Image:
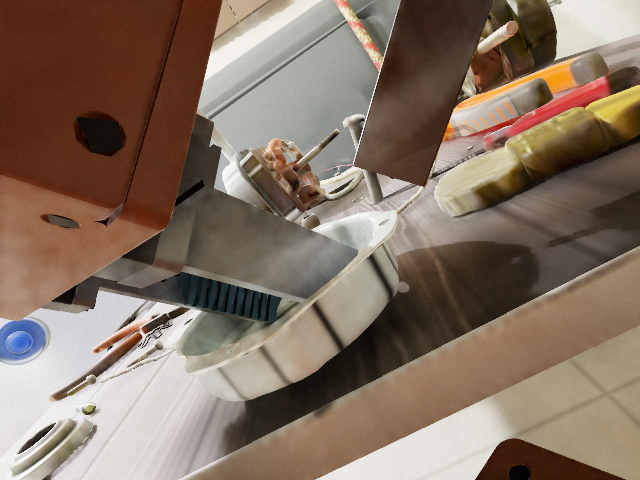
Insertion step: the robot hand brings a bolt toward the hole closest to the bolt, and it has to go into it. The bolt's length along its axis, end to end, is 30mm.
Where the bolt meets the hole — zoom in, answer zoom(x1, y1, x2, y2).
zoom(310, 120, 440, 250)
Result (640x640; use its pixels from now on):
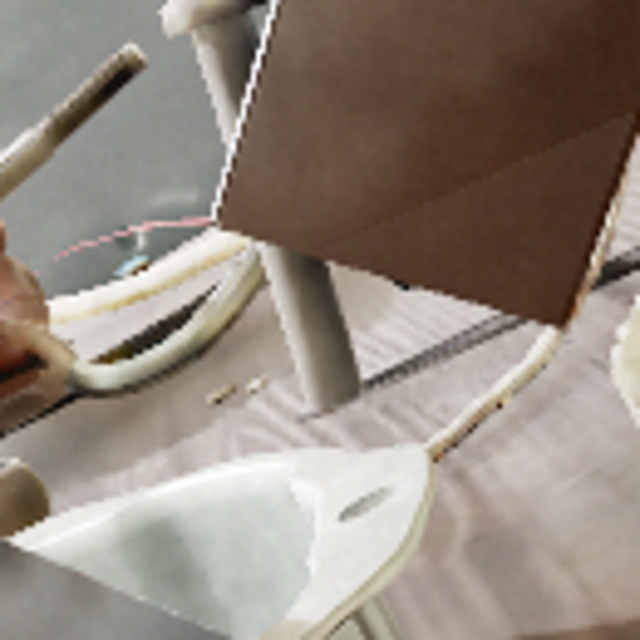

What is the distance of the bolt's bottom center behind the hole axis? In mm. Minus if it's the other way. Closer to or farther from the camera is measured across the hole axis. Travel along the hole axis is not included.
2

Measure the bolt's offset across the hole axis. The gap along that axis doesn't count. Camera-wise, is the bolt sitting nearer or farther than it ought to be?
farther

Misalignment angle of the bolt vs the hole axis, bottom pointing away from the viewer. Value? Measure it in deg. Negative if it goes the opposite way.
2

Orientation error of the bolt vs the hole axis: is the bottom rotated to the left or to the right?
left

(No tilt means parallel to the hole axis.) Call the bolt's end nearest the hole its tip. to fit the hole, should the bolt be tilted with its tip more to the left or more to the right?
right
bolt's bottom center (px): x=338, y=402
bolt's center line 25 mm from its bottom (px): x=231, y=55
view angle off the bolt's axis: 77 deg
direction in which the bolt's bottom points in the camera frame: [0.33, 0.91, 0.27]
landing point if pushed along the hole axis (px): x=385, y=483
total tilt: 12 deg
